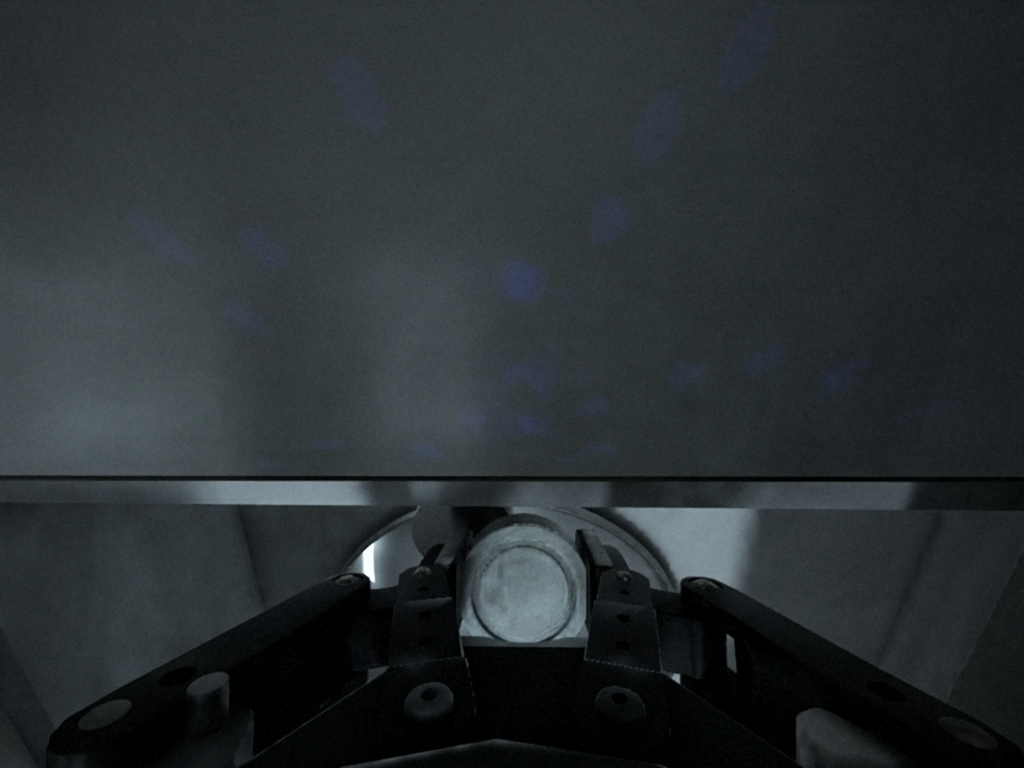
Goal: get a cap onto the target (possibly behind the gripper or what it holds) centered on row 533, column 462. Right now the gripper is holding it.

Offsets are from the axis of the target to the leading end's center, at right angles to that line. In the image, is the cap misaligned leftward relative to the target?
No

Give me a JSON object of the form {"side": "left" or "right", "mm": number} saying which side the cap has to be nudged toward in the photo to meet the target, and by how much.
{"side": "left", "mm": 22.8}

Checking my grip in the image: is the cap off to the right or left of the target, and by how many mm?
Right, 22.8 mm

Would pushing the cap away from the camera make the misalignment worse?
No

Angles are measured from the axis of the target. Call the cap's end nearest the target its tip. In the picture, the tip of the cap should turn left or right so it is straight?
left

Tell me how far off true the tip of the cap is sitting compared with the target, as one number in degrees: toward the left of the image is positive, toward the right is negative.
-2°

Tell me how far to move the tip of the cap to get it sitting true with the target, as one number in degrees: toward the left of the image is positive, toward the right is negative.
2°

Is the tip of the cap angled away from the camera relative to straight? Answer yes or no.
yes
